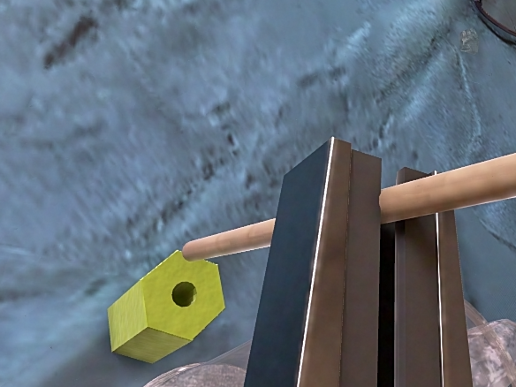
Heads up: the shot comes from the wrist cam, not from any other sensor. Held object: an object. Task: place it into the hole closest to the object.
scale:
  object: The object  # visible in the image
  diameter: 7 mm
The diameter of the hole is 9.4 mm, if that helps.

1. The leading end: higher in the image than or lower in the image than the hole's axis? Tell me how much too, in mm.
higher, 7.3 mm
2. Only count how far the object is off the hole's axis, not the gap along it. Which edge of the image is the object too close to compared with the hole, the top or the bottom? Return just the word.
top
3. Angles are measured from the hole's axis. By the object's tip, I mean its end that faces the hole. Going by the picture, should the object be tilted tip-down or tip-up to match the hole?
tip-down
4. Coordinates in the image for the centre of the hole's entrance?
[184, 294]
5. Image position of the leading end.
[191, 251]
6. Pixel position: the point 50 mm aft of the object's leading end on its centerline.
[244, 238]
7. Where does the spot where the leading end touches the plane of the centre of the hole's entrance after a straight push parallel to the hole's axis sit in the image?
[168, 270]
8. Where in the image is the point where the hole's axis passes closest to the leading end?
[208, 276]
